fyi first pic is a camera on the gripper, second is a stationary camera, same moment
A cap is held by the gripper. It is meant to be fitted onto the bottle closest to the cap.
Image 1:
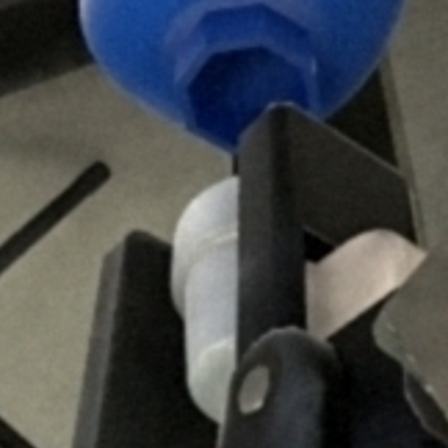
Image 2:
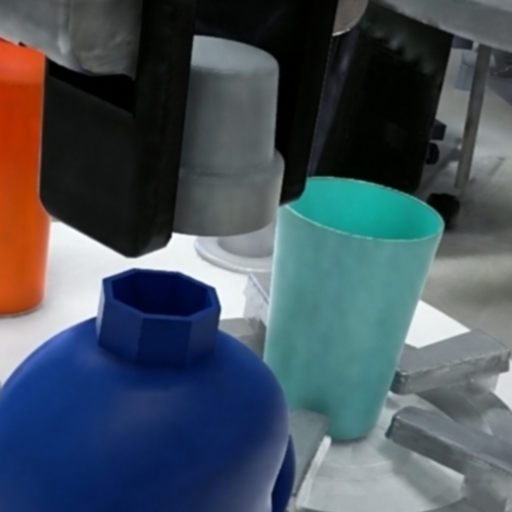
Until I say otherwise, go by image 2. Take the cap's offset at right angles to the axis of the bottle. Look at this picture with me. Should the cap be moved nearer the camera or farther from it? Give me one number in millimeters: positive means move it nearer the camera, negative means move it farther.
-8.7 mm
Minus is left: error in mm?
2.6 mm
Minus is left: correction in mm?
-2.6 mm
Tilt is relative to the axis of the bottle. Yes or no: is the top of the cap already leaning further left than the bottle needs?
yes
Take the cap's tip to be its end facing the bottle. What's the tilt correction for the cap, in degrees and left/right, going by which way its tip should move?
2° left
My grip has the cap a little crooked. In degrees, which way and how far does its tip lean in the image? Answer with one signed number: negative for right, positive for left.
-2°
